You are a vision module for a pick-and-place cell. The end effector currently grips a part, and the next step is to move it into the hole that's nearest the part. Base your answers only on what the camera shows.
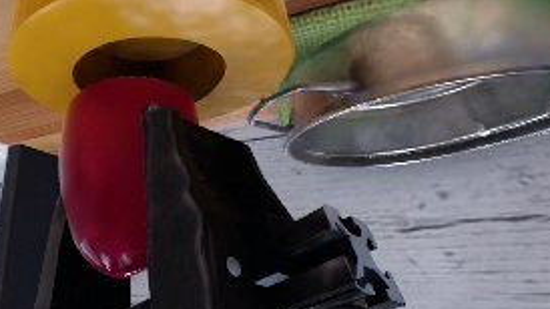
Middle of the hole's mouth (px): (150, 80)
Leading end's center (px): (132, 125)
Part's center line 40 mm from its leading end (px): (135, 256)
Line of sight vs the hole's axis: 62°
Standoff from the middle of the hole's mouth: 8 mm
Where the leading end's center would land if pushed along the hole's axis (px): (132, 103)
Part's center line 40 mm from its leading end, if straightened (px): (133, 268)
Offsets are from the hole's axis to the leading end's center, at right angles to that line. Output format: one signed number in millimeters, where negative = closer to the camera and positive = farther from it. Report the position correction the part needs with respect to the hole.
-16
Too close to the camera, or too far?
Too far.
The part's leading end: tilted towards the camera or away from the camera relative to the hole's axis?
Away
